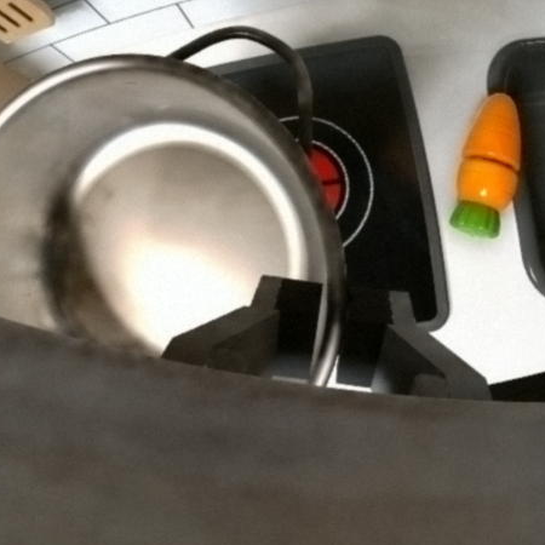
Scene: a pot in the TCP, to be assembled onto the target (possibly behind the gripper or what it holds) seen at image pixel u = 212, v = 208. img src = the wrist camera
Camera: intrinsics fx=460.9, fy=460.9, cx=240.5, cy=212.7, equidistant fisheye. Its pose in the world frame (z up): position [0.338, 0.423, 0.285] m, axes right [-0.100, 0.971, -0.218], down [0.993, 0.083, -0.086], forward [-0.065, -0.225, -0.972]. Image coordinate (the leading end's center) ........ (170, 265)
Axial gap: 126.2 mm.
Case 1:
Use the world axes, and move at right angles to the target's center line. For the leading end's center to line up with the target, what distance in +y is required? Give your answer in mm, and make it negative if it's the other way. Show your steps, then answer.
Move right ≈ -20.8 mm, along [-0.10, 0.99, 0.00]
Move down in the image ≈ -33.4 mm, along [0.99, 0.10, 0.00]
y: -20.8 × 0.99 + -33.4 × 0.1 = -23.9 mm
Final answer: -23.9

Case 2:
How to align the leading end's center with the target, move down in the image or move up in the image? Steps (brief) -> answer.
Leading end at (170, 265), target at (212, 208)
Gap along the axis ≈ 126.2 mm
Pushed straight on, it lands at (244, 260)
Its miss has a component of 53.1 px down in the image
Scale that way ≈ 1.59 px/mm
Offset = 53.1 / 1.59 = 33.4 mm
Final answer: up

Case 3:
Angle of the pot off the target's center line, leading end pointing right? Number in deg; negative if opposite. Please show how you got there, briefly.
Leading end at (170, 265)
50 mm back along its center line: (104, 287)
If it were straight, that would be at (100, 269)
The difference has a component of 3.8 px right
At about 3.33 px/mm, that's 3.8 / 3.33 = 1.1 mm
Its tail end leans asin(1.1 / 50) = 1° that way, so its leading end points left
Final answer: -1

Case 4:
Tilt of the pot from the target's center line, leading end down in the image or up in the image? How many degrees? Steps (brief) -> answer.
Leading end at (170, 265)
50 mm back along its center line: (104, 287)
If it were straight, that would be at (100, 269)
The difference has a component of 18.0 px down in the image
At about 3.87 px/mm, that's 18.0 / 3.87 = 4.7 mm
Its tail end leans asin(4.7 / 50) = 5° that way, so its leading end points up in the image
Final answer: 5° up

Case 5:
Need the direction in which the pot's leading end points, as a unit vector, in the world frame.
[-0.09, -0.03, -1.00]

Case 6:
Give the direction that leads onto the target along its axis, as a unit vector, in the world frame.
[0.00, 0.00, -1.00]

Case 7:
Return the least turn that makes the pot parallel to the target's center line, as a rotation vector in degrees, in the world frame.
[2, -5, 0]

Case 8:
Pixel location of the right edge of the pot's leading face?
(307, 266)

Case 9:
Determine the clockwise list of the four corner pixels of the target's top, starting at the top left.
(39, 121), (389, 43), (439, 319), (59, 355)

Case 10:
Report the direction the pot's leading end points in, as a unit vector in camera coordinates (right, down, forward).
[0.19, -0.01, 0.98]
